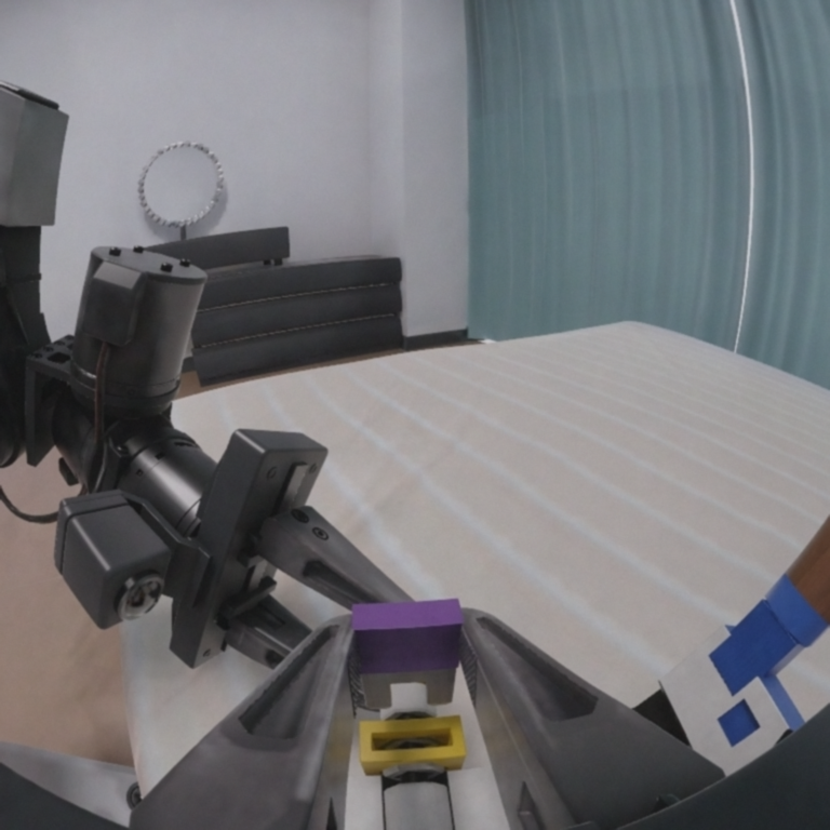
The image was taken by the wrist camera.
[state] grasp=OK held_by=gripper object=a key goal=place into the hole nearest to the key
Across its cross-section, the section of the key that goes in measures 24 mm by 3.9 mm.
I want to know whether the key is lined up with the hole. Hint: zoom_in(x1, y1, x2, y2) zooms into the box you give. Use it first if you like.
zoom_in(280, 560, 500, 780)
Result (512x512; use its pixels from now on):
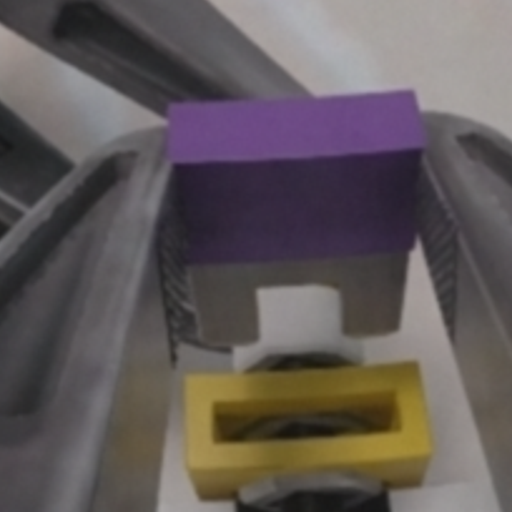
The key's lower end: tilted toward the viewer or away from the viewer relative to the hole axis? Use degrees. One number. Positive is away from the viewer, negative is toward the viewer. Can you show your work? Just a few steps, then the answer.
If it were straight, the key would be seen about 24° from end-on
It's seen about 29° from end-on
Its rear end leans 29 - 24 = 5° away from the viewer, so its lower end points toward the viewer
So: -5
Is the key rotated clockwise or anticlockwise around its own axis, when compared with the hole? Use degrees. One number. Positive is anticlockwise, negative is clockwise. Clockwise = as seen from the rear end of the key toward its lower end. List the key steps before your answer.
Across its lower end, its midline runs from [209, 341] to [390, 329]
Matched to the hole, that would run from [209, 341] to [391, 330]
So it's rolled about 1° anticlockwise
So: 1
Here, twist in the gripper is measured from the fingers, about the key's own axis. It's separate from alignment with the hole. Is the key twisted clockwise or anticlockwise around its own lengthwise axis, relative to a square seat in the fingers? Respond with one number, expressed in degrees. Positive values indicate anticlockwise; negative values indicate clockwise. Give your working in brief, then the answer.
Across its lower end, its midline runs from [209, 341] to [390, 329]
Square in the fingers, that would run from [209, 340] to [391, 331]
So it's rolled about 1° anticlockwise
So: 1
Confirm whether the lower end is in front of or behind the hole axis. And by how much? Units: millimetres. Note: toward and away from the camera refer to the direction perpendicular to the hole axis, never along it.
6.4 mm behind
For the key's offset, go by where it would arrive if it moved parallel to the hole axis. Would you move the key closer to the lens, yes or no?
Yes
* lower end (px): [300, 337]
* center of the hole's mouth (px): [306, 418]
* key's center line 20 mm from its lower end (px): [298, 254]
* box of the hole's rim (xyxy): [211, 390, 402, 443]
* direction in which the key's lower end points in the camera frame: [0.00, 0.94, 0.35]
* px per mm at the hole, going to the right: 7.6
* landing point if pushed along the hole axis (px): [302, 378]
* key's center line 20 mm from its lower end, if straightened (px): [297, 266]
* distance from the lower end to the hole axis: 6.4 mm
